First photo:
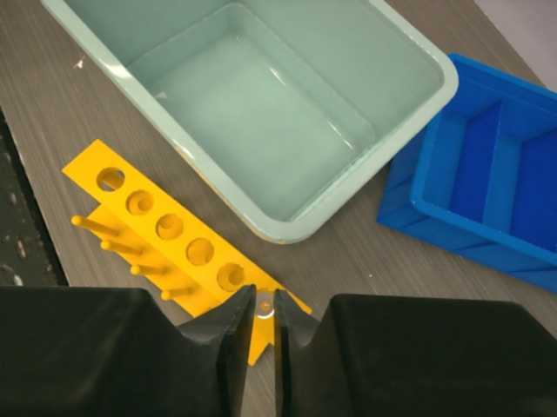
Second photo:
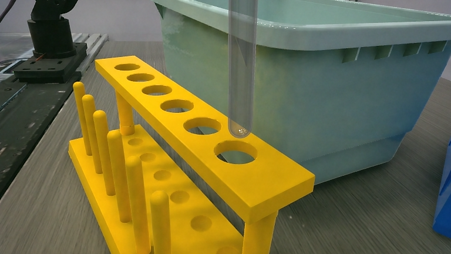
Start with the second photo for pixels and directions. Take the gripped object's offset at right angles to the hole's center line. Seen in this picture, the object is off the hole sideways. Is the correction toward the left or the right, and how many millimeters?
Toward the left, 1.2 mm

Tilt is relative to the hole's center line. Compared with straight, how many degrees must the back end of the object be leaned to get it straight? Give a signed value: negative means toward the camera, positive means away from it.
-6°

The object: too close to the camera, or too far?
Too close

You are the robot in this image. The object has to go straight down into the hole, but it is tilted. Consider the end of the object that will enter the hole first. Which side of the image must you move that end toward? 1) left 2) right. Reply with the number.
1

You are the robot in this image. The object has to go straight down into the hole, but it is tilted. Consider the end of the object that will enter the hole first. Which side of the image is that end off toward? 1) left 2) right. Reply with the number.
2

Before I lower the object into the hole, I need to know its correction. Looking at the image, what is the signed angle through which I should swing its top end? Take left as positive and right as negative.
-3°
